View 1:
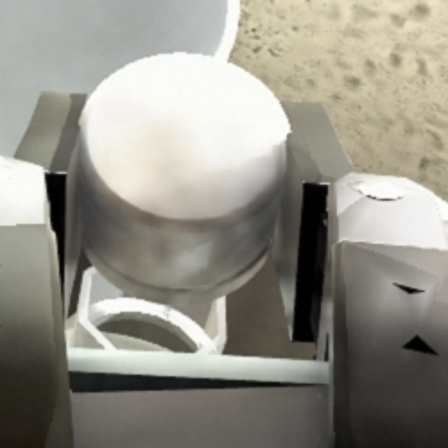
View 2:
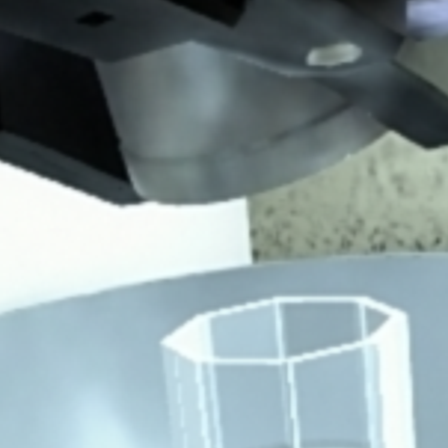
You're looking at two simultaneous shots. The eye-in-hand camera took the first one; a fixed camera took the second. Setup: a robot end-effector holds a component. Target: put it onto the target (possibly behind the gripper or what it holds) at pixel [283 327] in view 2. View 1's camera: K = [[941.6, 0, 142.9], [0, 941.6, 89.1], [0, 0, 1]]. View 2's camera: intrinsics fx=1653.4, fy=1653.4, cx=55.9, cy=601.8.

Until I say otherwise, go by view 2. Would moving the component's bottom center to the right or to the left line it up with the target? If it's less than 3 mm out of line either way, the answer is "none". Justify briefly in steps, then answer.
Bottom at [276, 131], target at [283, 327]
Gap along the axis ≈ 20.4 mm
Pushed straight on, it lands at [291, 321]
Its miss has a component of 8.3 px to the right
Scale that way ≈ 9.28 px/mm
Offset = 8.3 / 9.28 = 0.9 mm
Answer: none

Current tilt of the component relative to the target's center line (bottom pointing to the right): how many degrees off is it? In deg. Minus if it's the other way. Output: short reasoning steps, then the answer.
Bottom at [276, 131]
10 mm back along its center line: [247, 41]
If it were straight, that would be at [268, 32]
The difference has a component of 21.3 px to the left
At about 9.94 px/mm, that's 21.3 / 9.94 = 2.1 mm
Its back end leans asin(2.1 / 10) = 12° that way, so its bottom points to the right
Answer: +12

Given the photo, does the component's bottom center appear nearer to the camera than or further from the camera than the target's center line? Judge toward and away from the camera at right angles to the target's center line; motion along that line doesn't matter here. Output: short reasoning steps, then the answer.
View 2: bottom at [276, 131], target at [283, 327]
View 1: bottom at [177, 211], target at [154, 304]
Let g be the gap along the axis, d the offset away from view 2's camera, and s the offset to the right in view 2
s ≈ 0.9 mm
In view 2 it looks 20.2 mm out along the axis: 0.97 g + 0.26 d = 20.2
In view 1 it looks -0.3 mm across the axis (right is positive): -0.52 d + 0.85 s = -0.3
Solving: g = 20.3 mm, d = 2.0 mm
Answer: Further

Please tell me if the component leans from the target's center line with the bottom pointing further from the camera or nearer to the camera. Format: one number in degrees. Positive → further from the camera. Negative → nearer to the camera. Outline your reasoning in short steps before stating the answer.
If it were straight, the component would be seen about 81° from end-on
It's seen about 70° from end-on
Its back end leans 81 - 70 = 11° nearer to the camera, so its bottom points further from the camera
Answer: +11

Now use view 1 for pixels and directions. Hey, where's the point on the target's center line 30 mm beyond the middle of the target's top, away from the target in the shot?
[188, 177]

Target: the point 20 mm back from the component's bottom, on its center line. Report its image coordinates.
[183, 141]

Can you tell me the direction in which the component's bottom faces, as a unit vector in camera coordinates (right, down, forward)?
[-0.02, 0.59, 0.81]

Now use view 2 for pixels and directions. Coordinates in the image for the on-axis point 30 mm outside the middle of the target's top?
[259, 39]

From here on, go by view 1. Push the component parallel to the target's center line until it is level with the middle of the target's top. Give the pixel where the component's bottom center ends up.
[155, 294]
